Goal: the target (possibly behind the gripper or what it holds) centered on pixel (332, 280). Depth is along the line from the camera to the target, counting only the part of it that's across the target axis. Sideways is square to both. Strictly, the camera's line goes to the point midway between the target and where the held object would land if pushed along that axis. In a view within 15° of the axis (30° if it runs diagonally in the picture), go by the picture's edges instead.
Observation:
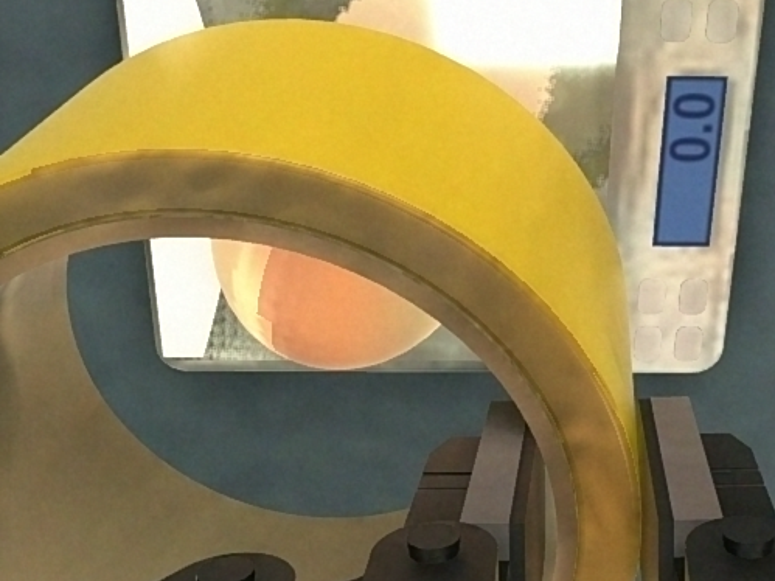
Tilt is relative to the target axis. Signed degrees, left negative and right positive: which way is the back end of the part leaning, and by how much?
-2°
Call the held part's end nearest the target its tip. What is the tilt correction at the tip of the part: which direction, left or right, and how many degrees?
Left, 2°
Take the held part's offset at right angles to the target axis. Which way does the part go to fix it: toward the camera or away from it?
Toward the camera, 5.5 mm.
